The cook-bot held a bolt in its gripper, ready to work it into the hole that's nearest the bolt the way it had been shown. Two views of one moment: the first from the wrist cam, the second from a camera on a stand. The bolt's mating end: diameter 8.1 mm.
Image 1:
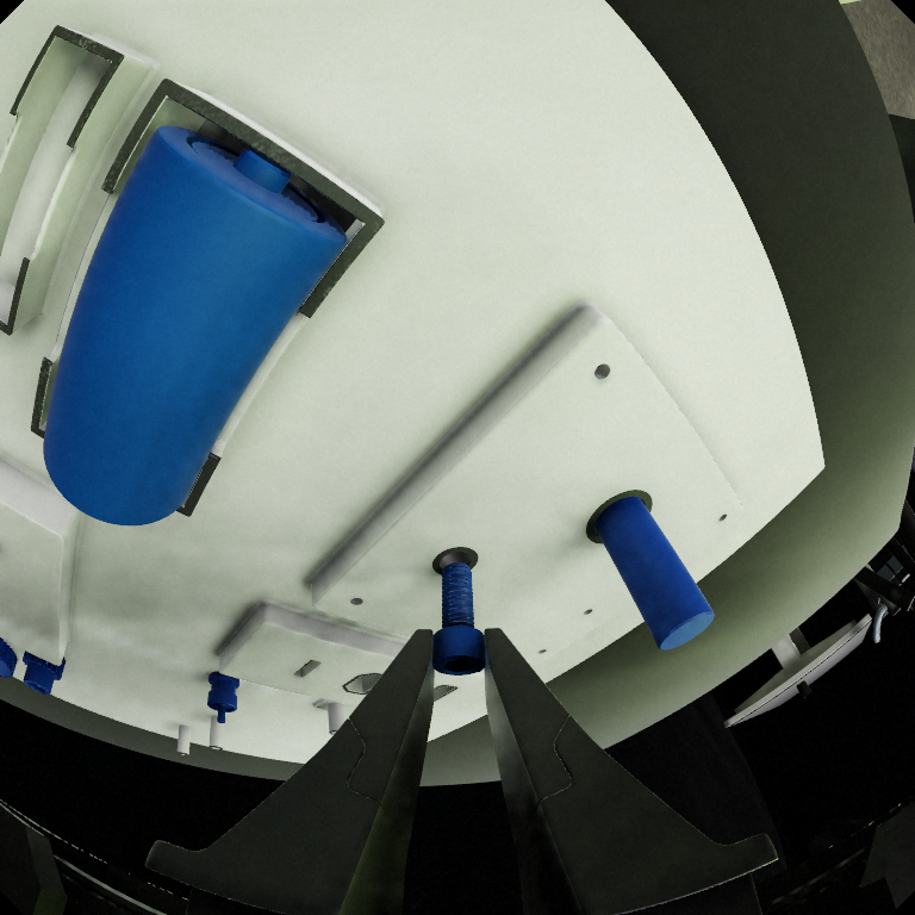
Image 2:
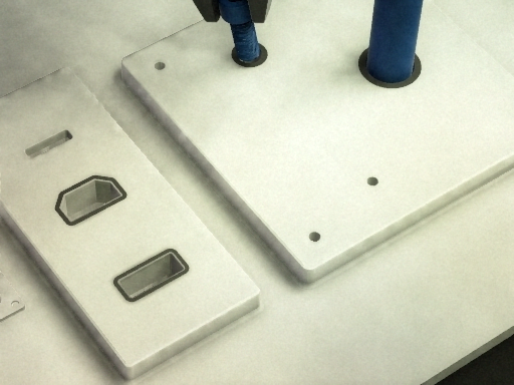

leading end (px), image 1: (456, 571)
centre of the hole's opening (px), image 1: (455, 562)
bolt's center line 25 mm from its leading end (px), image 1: (458, 653)
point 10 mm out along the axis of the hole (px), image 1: (463, 591)
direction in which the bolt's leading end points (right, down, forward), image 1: [-0.02, -0.63, 0.78]
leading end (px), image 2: (248, 54)
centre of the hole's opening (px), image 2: (249, 54)
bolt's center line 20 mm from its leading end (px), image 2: (239, 12)
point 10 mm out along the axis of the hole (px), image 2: (250, 34)
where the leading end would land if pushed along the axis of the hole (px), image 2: (248, 57)
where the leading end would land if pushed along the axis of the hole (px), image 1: (455, 566)
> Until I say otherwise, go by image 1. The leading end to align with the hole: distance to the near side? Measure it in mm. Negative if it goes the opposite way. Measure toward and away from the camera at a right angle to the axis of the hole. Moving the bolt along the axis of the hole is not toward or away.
1.8
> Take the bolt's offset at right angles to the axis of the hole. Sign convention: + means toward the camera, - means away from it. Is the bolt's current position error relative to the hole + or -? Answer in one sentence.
The error is -.
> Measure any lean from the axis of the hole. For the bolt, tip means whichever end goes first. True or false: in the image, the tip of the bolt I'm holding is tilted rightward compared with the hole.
True
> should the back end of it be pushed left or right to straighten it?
right
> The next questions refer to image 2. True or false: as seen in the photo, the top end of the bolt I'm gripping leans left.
True
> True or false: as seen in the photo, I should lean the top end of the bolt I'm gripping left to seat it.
False
